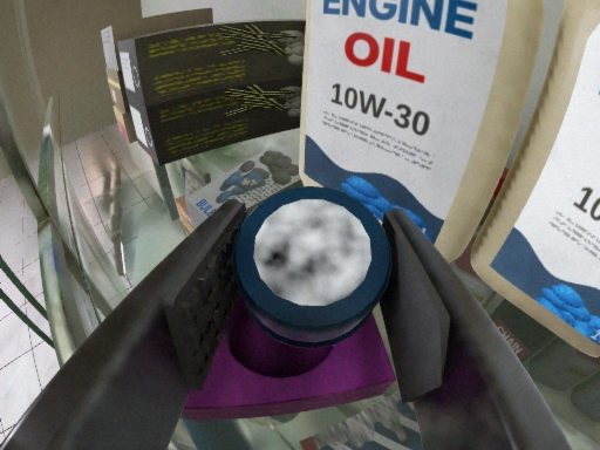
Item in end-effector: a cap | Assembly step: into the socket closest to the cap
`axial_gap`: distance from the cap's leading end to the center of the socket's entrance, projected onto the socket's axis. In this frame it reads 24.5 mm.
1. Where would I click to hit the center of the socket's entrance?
[280, 322]

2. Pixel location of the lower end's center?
[310, 282]

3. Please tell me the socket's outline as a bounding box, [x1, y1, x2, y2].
[222, 277, 338, 378]

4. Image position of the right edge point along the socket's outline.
[338, 323]

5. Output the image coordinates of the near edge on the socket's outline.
[277, 378]

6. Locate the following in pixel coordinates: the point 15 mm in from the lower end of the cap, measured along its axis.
[311, 264]

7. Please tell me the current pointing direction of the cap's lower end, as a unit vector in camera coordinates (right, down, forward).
[0.01, 0.50, 0.87]

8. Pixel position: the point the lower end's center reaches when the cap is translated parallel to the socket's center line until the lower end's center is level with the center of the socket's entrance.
[306, 320]

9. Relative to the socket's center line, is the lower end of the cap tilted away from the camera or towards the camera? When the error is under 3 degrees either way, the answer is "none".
away

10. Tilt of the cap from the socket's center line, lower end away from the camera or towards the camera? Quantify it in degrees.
18 degrees away

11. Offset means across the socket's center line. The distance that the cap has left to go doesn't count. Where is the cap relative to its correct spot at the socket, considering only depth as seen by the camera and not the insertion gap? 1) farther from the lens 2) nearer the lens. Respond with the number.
1

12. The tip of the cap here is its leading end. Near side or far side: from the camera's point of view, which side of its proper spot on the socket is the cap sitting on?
Far side

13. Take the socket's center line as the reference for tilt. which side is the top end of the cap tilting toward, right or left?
left

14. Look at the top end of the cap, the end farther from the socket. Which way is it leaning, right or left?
Left
